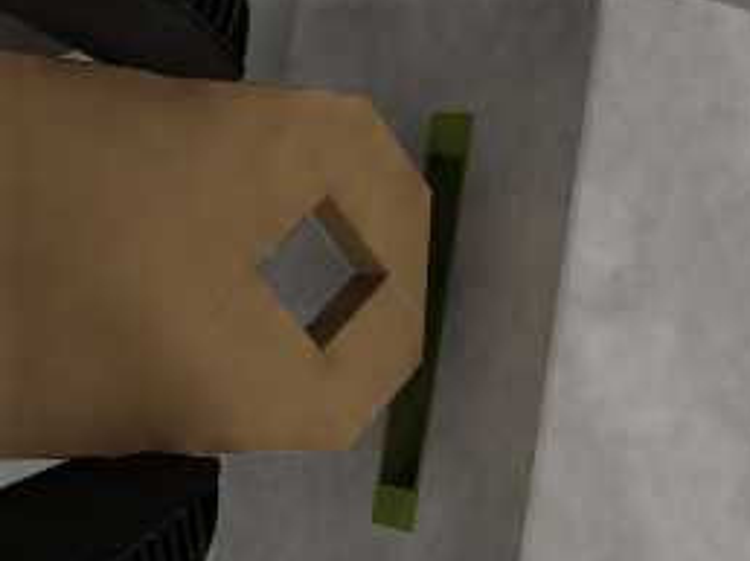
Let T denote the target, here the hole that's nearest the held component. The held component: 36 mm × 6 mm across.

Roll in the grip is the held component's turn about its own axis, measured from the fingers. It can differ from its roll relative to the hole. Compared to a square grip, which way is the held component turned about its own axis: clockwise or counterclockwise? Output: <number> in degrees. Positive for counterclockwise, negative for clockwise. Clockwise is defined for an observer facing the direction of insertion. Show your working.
Across its leading end, its midline runs from (404, 375) to (415, 176)
Square in the fingers, that would run from (403, 375) to (417, 176)
So it's rolled about 1° counterclockwise
Answer: 1
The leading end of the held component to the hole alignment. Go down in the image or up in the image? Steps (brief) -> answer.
Leading end at (410, 275), hole at (422, 318)
Gap along the axis ≈ 5.2 mm
Pushed straight in, it lands at (451, 281)
Its miss has a component of 41.0 px up in the image
Scale that way ≈ 9.29 px/mm
Offset = 41.0 / 9.29 = 4.4 mm
Answer: Down
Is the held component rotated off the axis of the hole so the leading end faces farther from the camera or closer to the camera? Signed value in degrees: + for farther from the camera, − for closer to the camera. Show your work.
Leading end at (410, 275)
30 mm back along its center line: (156, 263)
If it were straight, that would be at (142, 238)
The difference has a component of 15.7 px closer to the camera
At about 4.97 px/mm, that's 15.7 / 4.97 = 3.2 mm
Its tail end leans asin(3.2 / 30) = 6° that way, so its leading end points farther from the camera
Answer: 6
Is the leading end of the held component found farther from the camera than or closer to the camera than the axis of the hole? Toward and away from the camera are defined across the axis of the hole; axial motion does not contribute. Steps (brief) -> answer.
Leading end at (410, 275), hole at (422, 318)
Gap along the axis ≈ 5.2 mm
Pushed straight in, it lands at (451, 281)
Its miss has a component of 23.7 px closer to the camera
Scale that way ≈ 5.24 px/mm
Offset = 23.7 / 5.24 = 4.5 mm
Answer: Closer
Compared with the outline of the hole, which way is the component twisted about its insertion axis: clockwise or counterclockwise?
It's twisted counterclockwise.
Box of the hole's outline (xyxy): [380, 150, 464, 491]
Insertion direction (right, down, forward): [0.68, 0.14, 0.72]
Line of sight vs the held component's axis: 51°
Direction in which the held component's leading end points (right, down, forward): [0.61, 0.06, 0.79]
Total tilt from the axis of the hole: 7°
